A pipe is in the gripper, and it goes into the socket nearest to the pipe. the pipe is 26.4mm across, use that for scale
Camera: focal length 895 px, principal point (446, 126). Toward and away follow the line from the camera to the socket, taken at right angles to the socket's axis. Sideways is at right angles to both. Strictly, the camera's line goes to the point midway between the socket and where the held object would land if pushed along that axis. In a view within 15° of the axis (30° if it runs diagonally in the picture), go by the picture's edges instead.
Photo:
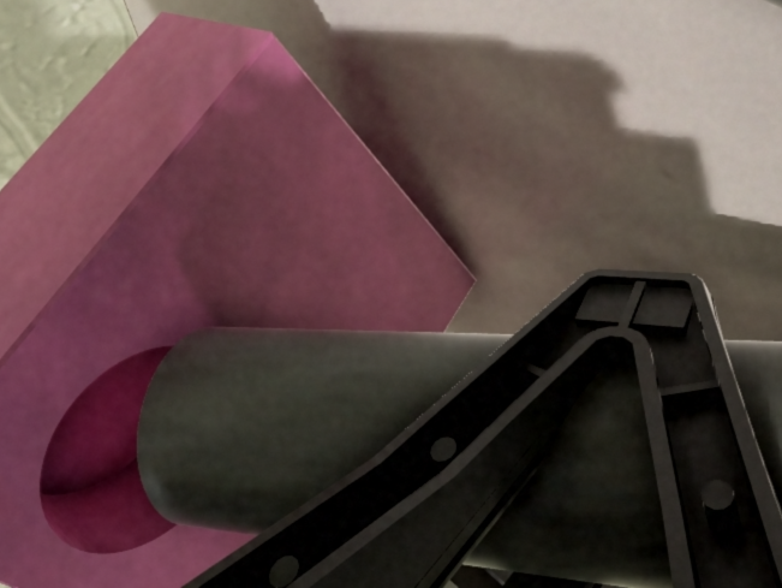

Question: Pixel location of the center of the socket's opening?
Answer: (147, 448)

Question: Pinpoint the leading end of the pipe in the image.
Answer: (203, 422)

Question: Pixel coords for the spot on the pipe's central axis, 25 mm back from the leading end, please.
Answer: (358, 435)

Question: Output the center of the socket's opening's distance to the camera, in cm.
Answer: 14.2 cm

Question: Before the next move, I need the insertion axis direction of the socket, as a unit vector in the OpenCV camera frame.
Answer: [-0.72, -0.18, 0.67]

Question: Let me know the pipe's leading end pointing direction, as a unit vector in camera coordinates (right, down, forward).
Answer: [-0.91, 0.07, 0.40]

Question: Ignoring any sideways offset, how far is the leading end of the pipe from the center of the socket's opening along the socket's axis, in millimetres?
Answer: 6.4 mm

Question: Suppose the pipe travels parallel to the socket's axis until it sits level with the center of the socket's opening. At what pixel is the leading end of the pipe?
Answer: (179, 405)

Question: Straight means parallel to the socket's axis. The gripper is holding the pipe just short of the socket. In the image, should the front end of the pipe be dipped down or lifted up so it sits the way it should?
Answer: up

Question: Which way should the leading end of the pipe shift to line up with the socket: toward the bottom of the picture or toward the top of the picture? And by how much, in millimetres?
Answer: Down, 7.0 mm

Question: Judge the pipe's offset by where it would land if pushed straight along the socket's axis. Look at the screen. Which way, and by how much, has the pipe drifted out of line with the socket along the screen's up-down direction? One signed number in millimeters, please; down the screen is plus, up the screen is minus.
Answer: -7.0 mm

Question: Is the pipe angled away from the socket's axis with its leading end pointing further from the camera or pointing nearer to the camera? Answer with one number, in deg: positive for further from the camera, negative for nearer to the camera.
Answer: -4
